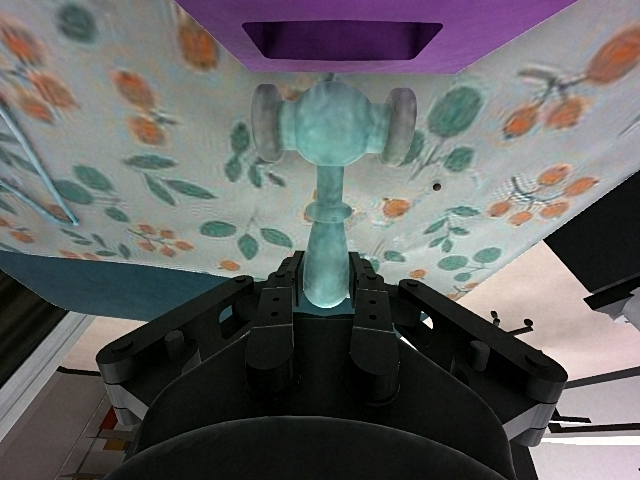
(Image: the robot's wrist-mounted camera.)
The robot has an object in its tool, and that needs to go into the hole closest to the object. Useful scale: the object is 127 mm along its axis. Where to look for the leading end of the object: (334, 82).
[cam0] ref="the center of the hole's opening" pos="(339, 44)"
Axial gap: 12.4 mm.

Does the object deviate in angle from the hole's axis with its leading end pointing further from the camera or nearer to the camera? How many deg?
nearer, 1°
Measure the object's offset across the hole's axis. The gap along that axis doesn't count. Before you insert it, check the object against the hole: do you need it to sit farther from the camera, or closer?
Closer
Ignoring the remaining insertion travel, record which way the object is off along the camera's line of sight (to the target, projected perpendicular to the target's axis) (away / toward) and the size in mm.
Away, 4 mm
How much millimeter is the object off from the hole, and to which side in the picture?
2 mm to the left
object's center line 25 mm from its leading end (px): (331, 141)
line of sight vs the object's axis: 78°
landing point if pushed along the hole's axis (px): (335, 48)
